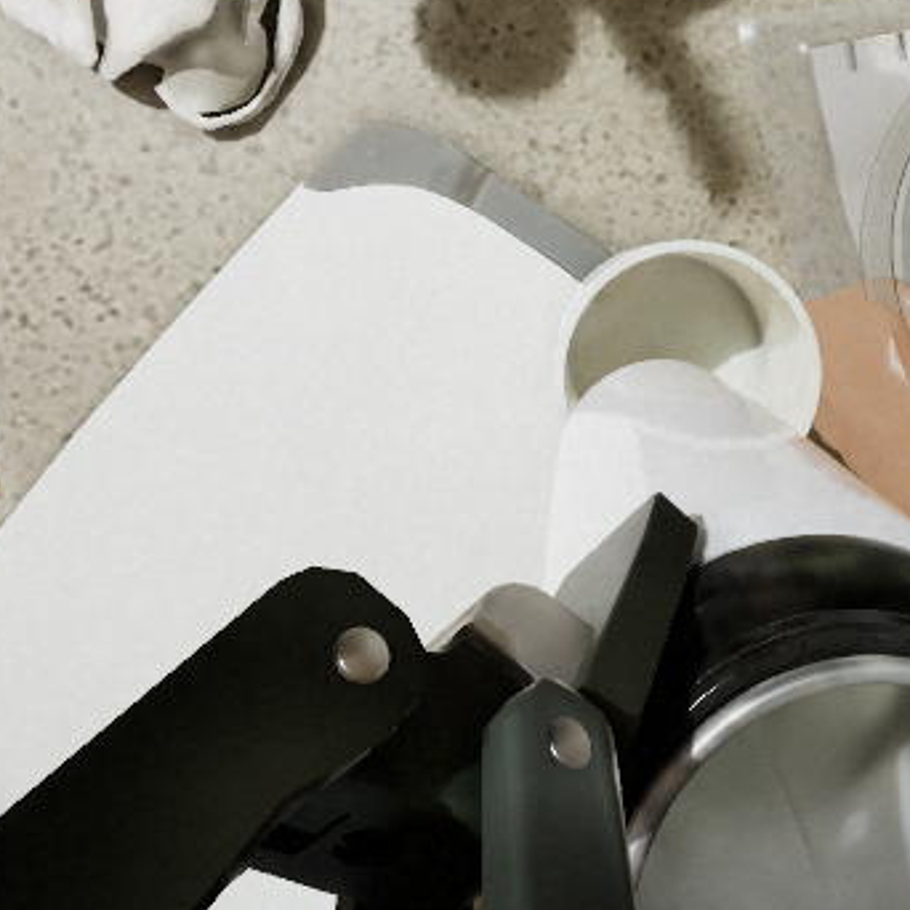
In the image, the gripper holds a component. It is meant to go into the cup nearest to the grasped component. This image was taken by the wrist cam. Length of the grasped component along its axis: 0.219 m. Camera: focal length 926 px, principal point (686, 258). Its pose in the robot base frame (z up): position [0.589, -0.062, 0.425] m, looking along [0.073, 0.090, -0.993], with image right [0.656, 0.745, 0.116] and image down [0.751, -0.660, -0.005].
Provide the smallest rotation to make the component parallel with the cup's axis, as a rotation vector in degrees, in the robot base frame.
[0, -1, 0]

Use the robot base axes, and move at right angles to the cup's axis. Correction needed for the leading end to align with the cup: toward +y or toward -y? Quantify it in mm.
26.5 mm +y

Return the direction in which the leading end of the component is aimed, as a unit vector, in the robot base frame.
[-0.01, 0.00, -1.00]

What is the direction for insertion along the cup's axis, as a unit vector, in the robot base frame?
[0.00, 0.00, -1.00]

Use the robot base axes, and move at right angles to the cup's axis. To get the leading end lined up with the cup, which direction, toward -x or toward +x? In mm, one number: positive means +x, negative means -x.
-14.6

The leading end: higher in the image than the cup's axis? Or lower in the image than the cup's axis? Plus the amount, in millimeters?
28.5 mm lower

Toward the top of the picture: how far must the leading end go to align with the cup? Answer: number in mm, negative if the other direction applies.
28.5

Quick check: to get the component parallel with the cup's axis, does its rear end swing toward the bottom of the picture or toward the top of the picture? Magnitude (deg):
0 degrees

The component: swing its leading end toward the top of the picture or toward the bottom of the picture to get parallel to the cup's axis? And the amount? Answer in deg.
0 degrees
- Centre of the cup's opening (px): (689, 375)
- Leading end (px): (661, 461)
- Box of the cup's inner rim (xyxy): [564, 253, 810, 498]
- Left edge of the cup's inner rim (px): (563, 377)
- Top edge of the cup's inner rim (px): (689, 250)
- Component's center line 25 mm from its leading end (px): (669, 479)
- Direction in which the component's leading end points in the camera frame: [-0.13, 0.00, 0.99]
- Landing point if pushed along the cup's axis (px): (660, 459)
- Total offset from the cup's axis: 30.2 mm
